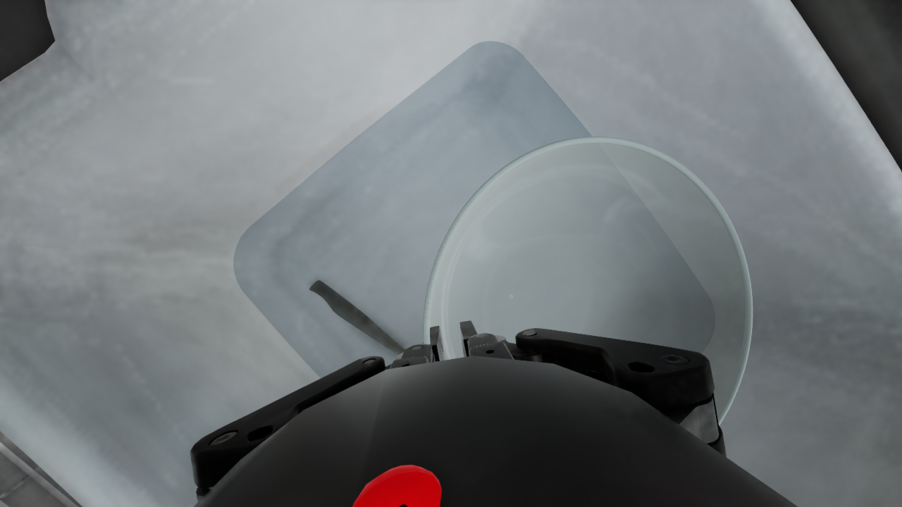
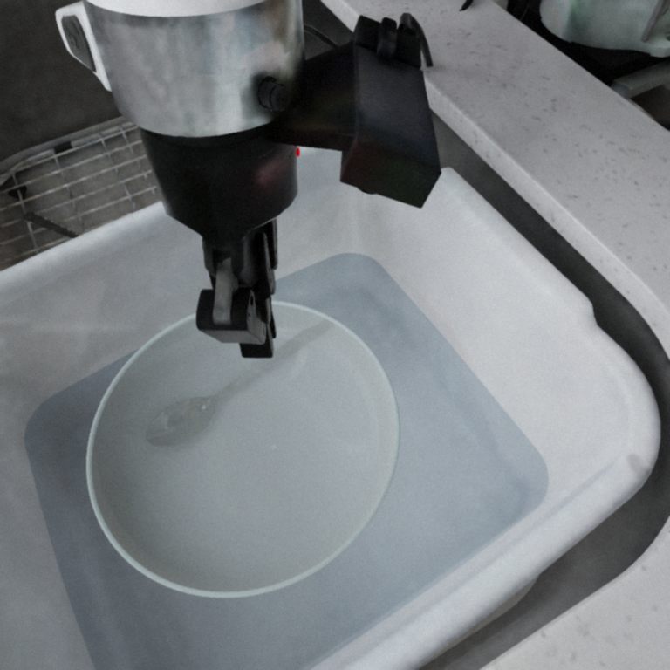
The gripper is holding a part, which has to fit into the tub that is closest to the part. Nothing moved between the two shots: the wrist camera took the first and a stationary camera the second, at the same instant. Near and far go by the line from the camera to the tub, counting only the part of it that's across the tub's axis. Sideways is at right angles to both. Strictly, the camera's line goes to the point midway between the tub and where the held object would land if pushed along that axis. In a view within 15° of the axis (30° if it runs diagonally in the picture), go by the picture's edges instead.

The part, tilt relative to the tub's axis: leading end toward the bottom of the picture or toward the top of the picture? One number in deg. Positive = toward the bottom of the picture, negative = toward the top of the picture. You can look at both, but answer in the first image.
-1
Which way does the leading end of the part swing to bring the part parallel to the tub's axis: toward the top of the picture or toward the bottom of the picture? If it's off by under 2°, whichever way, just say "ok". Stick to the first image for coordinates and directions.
ok
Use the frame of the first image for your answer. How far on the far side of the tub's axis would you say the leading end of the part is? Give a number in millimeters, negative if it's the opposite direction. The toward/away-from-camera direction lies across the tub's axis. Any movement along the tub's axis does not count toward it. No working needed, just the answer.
16.1
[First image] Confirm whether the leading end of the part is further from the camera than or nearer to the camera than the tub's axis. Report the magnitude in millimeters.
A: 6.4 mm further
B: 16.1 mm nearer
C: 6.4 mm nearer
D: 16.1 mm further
D
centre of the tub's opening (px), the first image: x=518, y=297
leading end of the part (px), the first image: x=542, y=299
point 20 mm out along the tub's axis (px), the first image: x=531, y=301
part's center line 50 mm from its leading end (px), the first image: x=586, y=314
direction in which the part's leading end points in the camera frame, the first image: [-0.19, -0.01, 0.98]
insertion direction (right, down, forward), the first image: [-0.18, 0.01, 0.98]
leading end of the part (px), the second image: x=262, y=465
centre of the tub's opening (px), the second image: x=271, y=444
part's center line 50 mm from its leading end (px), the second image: x=248, y=437
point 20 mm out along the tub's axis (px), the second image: x=267, y=433
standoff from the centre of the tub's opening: 3.3 mm
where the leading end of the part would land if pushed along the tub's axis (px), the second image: x=263, y=466
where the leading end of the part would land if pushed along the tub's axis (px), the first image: x=540, y=299
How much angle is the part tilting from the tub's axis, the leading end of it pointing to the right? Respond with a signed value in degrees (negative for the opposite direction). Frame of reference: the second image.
1
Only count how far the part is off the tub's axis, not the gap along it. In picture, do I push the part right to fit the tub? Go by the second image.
Yes
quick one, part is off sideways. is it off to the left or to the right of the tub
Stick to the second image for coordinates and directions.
to the left
